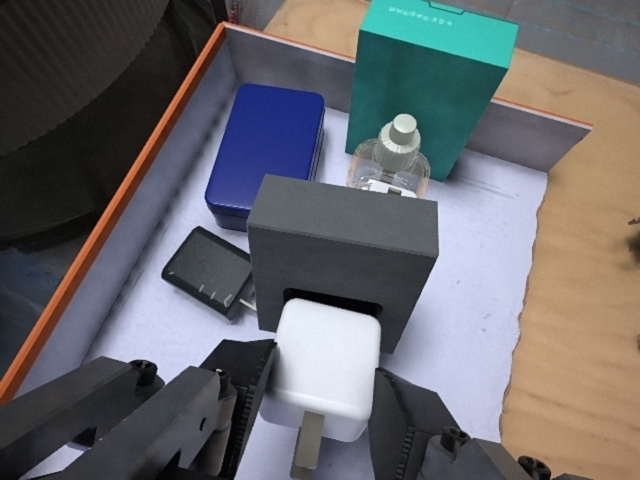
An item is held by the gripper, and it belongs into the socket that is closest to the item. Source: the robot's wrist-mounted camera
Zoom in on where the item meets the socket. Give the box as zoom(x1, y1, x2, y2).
zoom(170, 150, 500, 480)
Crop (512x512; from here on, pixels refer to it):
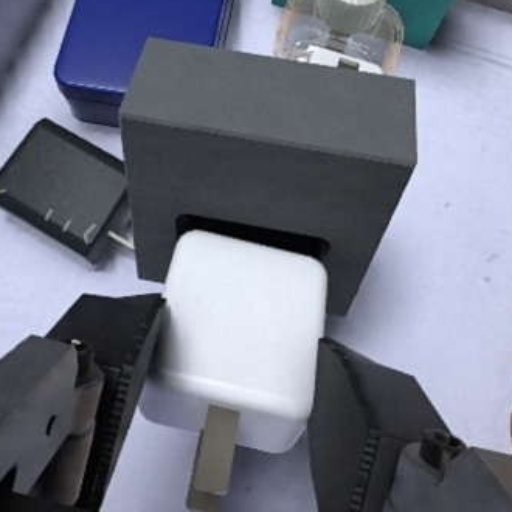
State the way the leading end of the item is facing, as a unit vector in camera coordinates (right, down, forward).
[0.17, -0.67, 0.72]
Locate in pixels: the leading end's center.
(248, 265)
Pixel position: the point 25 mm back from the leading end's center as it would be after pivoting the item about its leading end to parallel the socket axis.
(230, 366)
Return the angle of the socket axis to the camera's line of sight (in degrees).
60
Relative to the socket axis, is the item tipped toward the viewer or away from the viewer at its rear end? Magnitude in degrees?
6° toward
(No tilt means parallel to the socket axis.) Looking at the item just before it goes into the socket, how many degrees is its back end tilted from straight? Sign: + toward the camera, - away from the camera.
+6°
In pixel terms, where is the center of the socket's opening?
(249, 252)
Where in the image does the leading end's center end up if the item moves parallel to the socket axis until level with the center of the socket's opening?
(250, 252)
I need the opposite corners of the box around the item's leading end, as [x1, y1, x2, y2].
[180, 222, 324, 304]
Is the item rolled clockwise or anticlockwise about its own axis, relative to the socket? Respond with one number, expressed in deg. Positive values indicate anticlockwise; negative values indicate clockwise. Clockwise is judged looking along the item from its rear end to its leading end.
-5
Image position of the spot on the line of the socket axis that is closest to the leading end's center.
(247, 265)
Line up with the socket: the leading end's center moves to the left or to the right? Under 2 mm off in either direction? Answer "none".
none
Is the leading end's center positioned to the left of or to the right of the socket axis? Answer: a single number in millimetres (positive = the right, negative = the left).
0.3
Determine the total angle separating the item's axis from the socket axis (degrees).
6
